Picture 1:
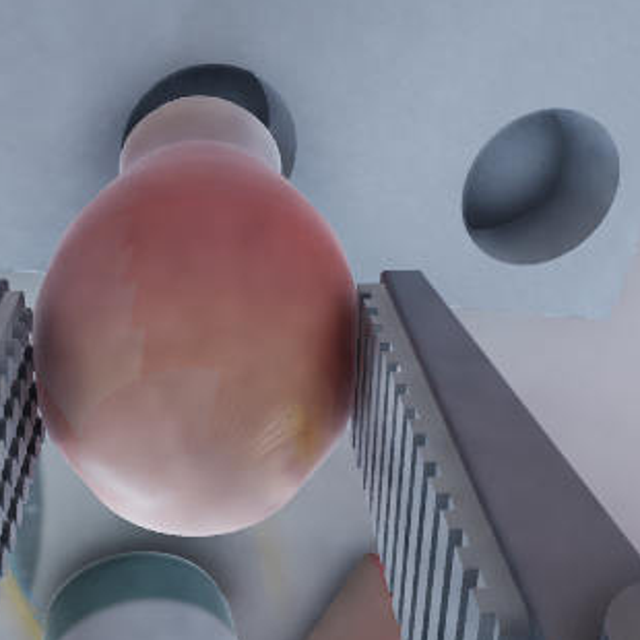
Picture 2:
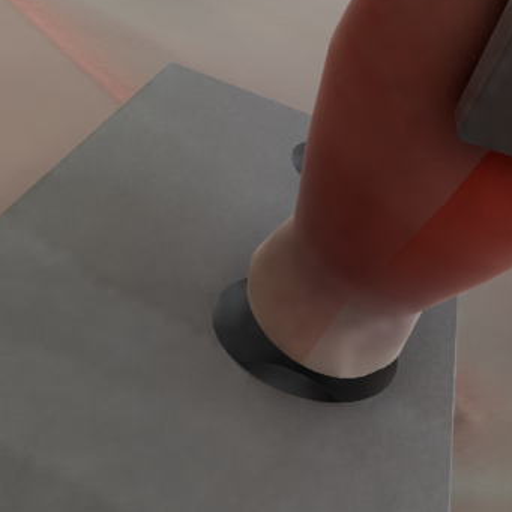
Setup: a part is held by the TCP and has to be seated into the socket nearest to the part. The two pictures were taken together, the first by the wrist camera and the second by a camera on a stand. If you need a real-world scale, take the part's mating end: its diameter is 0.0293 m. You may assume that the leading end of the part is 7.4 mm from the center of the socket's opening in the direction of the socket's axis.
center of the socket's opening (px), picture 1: [209, 152]
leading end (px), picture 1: [200, 165]
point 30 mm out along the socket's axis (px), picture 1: [245, 205]
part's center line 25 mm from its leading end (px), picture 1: [199, 240]
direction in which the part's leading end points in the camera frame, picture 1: [0.04, -0.57, 0.82]
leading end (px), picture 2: [321, 310]
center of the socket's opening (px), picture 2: [307, 333]
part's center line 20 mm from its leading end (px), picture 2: [385, 226]
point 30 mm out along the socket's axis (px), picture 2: [367, 180]
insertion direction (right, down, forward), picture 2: [-0.34, 0.81, 0.49]
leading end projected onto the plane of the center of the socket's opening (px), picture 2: [307, 345]
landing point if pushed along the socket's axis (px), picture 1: [193, 154]
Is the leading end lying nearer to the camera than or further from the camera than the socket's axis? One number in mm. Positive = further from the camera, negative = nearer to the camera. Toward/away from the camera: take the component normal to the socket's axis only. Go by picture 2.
-3
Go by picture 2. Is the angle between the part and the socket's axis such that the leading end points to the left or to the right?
left
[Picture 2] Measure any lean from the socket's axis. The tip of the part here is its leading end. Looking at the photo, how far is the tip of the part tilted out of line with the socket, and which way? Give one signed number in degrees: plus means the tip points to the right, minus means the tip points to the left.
-12°
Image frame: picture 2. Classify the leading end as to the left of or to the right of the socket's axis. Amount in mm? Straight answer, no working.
1 mm right
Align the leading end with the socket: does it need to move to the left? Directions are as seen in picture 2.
yes
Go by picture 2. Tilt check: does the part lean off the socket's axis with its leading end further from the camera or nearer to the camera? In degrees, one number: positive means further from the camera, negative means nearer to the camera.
8
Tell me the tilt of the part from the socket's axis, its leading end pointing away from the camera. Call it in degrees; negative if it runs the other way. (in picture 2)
8
